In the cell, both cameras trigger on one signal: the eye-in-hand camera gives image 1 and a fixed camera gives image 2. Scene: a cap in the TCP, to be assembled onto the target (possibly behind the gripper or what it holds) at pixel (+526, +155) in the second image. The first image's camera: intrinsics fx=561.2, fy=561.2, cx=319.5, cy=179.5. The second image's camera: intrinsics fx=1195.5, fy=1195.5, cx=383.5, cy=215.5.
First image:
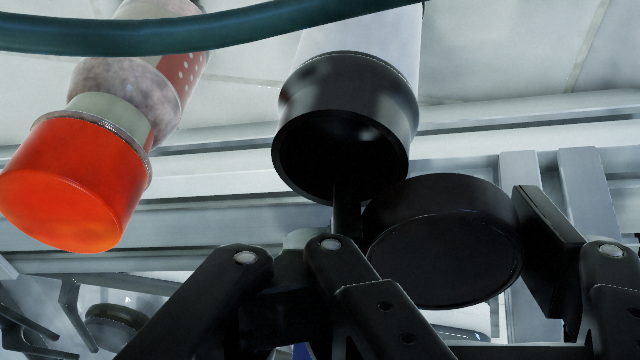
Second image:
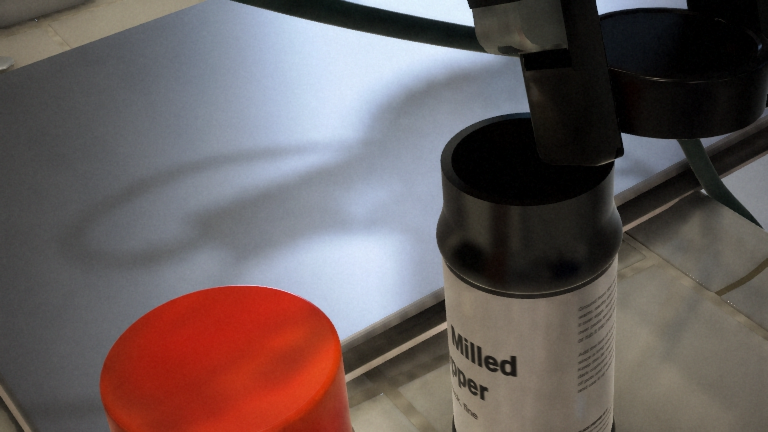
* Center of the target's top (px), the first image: [338, 163]
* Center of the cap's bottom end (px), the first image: [436, 227]
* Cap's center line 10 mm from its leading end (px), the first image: [440, 255]
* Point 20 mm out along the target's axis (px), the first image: [329, 216]
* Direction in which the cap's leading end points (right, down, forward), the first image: [0.05, -0.70, 0.71]
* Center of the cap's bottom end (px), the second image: [663, 97]
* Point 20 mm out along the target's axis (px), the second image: [525, 79]
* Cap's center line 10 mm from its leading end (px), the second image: [667, 56]
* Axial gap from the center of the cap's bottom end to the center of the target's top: 0.0096 m
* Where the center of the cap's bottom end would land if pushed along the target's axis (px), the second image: [661, 133]
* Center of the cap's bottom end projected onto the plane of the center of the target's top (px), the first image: [436, 202]
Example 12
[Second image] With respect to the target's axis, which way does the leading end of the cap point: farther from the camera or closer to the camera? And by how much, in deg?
6 deg closer
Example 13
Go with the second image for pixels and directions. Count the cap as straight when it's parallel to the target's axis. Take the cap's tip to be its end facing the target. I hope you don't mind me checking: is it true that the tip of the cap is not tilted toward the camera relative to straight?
No
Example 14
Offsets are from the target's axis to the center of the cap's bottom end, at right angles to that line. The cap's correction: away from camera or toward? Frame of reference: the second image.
Toward the camera.
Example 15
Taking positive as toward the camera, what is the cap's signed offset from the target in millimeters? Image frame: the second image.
-10.8 mm
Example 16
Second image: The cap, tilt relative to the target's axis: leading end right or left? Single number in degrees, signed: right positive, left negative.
-2
